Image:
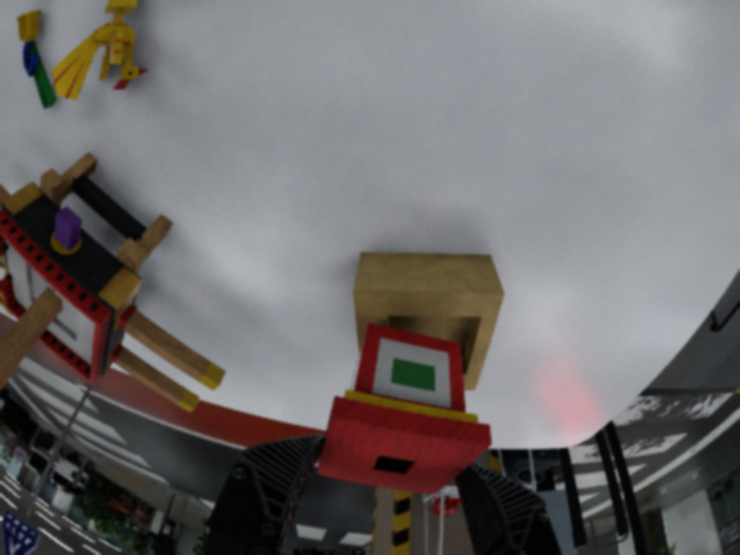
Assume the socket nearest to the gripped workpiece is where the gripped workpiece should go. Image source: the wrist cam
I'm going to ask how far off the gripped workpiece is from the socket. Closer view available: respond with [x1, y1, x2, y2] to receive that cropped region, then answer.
[270, 220, 520, 470]
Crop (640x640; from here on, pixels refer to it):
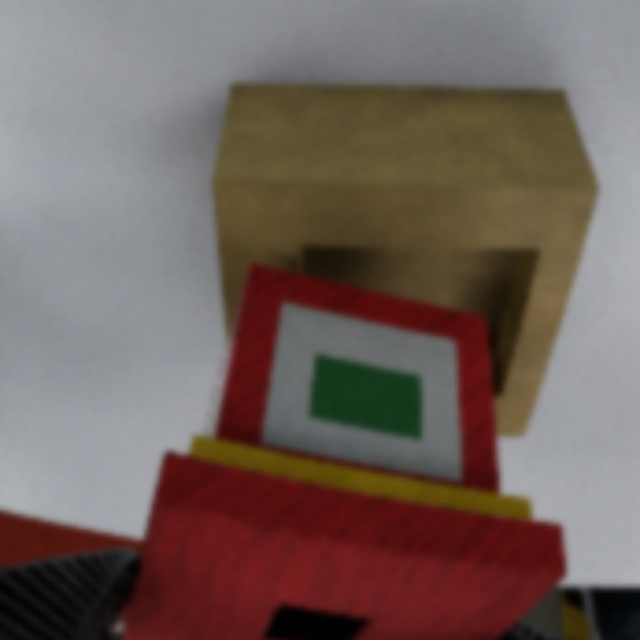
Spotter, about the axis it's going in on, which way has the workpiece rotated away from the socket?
Clockwise
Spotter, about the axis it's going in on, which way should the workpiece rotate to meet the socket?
Counterclockwise
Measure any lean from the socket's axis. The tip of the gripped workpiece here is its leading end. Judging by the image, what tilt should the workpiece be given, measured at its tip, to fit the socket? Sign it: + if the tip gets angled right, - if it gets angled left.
-2°
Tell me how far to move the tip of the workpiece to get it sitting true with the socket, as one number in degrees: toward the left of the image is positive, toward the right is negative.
2°
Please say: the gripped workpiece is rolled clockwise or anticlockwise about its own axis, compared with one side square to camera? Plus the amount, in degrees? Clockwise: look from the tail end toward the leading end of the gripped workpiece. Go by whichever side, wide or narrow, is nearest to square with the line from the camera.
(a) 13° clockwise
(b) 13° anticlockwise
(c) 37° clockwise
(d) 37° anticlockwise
a
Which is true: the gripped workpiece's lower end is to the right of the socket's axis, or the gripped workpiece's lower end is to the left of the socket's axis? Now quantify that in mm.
18 mm left
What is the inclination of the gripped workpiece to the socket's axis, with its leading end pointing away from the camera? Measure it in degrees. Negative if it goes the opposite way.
+2
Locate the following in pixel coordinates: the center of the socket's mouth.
(411, 328)
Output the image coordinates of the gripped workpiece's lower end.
(338, 366)
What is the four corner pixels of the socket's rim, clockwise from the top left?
(299, 245), (540, 249), (502, 395), (299, 393)
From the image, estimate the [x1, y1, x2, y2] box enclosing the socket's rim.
[299, 245, 540, 395]
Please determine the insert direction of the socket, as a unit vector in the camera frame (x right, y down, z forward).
[0.08, -0.60, 0.80]
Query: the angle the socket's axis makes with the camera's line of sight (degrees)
49
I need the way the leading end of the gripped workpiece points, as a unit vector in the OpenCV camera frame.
[0.13, -0.56, 0.82]
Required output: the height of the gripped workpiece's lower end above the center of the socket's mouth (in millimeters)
13
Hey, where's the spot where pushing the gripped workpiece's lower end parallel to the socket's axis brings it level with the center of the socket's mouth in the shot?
(339, 324)
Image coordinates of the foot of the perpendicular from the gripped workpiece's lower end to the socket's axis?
(413, 370)
